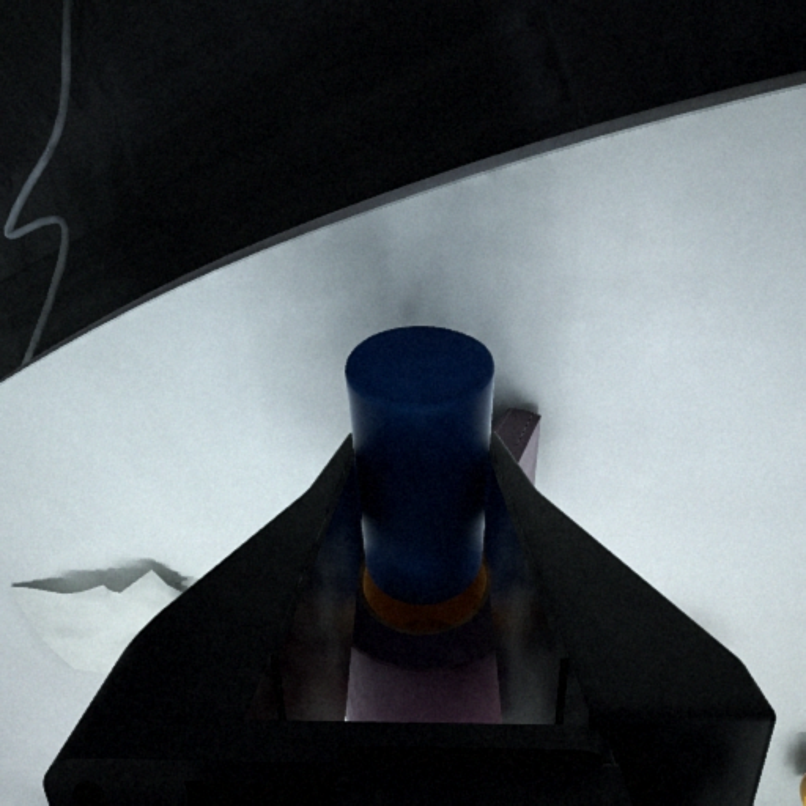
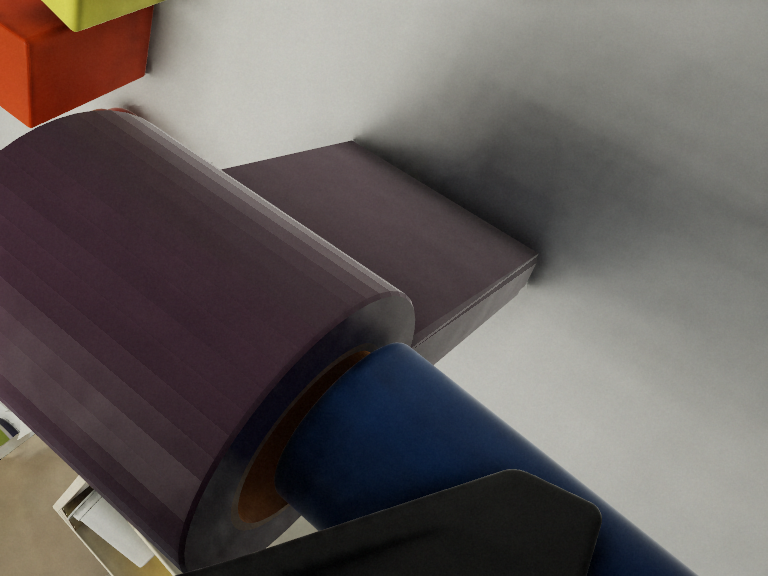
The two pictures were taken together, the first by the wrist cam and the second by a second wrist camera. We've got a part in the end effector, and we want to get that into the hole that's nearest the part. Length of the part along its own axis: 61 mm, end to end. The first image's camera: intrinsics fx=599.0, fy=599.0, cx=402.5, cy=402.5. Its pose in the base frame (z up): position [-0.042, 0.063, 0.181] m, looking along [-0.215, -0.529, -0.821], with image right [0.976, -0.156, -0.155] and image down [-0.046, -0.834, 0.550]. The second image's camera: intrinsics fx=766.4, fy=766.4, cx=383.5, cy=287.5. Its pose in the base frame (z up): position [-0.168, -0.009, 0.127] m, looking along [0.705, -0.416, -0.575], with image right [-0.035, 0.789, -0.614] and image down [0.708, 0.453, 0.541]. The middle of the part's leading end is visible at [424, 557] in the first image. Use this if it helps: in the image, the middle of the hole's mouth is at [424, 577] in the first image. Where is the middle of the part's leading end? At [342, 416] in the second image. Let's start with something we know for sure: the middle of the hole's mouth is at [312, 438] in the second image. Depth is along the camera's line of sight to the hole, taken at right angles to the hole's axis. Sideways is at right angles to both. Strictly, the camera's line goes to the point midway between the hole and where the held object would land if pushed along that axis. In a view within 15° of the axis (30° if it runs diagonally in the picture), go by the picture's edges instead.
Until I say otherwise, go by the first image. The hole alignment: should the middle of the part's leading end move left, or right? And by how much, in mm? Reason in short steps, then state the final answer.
Leading end at [424, 557], hole at [424, 577]
Gap along the axis ≈ 1.1 mm
Pushed straight in, it lands at [424, 560]
Its miss has a component of 0.1 px left
Scale that way ≈ 3.89 px/mm
Offset = 0.1 / 3.89 = 0.0 mm
Answer: 0.0 mm
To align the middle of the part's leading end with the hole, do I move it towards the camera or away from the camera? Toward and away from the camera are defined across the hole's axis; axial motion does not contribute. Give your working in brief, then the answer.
The first image: leading end at [424, 557], hole at [424, 577]
The second image: leading end at [342, 416], hole at [312, 438]
Let g be the gap along the axis, d the offset away from the first image's camera, and s the offset to the right in the first image
s ≈ 0.0 mm
In the first image it looks 4.9 mm out along the axis: 0.65 g + 0.76 d = 4.9
In the second image it looks 1.5 mm out along the axis: 0.95 g + 0.08 d + 0.29 s = 1.5
Solving: g = 1.1 mm, d = 5.5 mm
Answer: Towards
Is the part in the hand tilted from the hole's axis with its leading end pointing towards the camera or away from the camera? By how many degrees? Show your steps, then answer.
Leading end at [424, 557]
50 mm back along its center line: [421, 404]
If it were straight, that would be at [417, 396]
The difference has a component of 8.0 px towards the camera
At about 2.58 px/mm, that's 8.0 / 2.58 = 3.1 mm
Its back end leans asin(3.1 / 50) = 4° that way, so its leading end points away from the camera
Answer: Away, 4°
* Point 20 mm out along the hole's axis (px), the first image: [422, 519]
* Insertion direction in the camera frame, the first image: [0.05, 0.83, 0.55]
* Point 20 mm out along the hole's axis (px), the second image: [419, 522]
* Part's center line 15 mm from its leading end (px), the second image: [416, 481]
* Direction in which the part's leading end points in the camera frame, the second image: [-0.74, -0.58, 0.35]
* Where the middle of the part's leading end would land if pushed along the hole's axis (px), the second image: [336, 412]
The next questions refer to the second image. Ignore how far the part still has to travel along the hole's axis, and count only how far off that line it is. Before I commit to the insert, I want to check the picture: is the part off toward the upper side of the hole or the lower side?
It's off toward the upper side in the picture.
